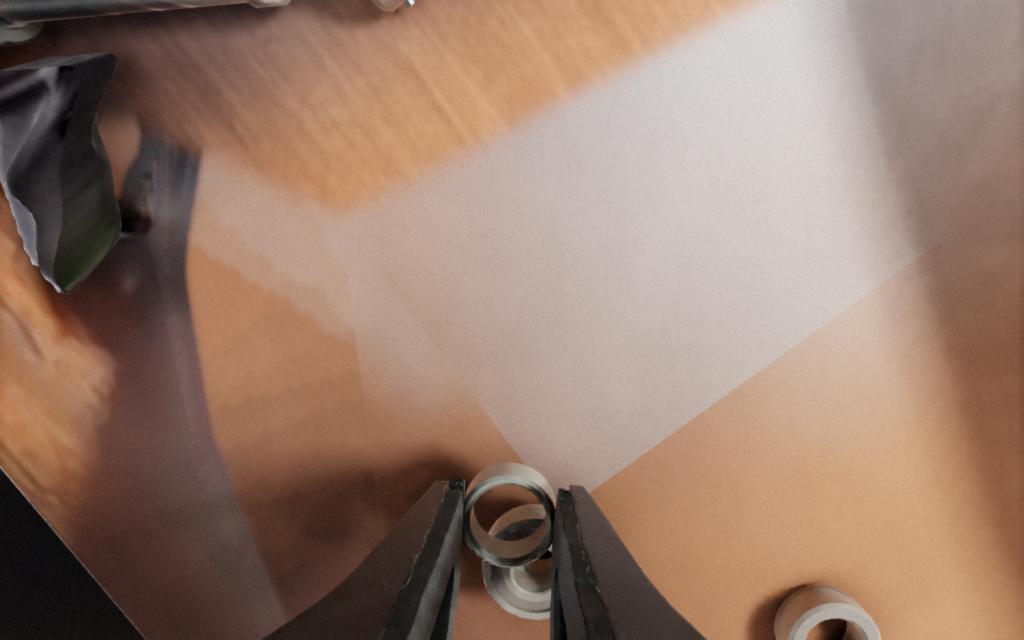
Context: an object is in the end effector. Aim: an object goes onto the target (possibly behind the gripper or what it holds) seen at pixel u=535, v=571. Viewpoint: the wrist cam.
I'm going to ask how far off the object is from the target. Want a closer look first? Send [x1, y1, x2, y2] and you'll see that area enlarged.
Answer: [370, 280, 730, 640]
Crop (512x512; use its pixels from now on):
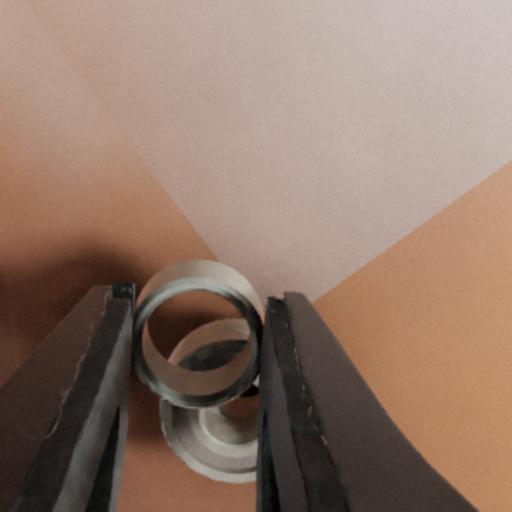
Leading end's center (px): (199, 320)
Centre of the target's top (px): (235, 414)
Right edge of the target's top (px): (313, 415)
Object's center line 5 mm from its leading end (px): (197, 338)
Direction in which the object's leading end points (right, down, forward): [0.04, -0.12, 0.99]
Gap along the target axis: 0.19 cm
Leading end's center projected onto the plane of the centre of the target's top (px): (199, 313)
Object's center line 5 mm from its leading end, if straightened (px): (198, 338)
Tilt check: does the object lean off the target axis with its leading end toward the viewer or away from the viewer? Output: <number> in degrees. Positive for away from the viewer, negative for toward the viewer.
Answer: 0
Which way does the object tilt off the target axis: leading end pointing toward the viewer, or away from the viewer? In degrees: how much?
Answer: 0°
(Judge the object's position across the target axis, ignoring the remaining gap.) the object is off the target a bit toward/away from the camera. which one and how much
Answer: toward, 14.8 mm
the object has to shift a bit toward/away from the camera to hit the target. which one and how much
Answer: away, 14.8 mm
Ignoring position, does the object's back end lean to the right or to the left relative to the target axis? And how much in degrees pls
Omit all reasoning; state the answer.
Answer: 1° left
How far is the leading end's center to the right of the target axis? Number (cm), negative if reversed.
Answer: -0.51
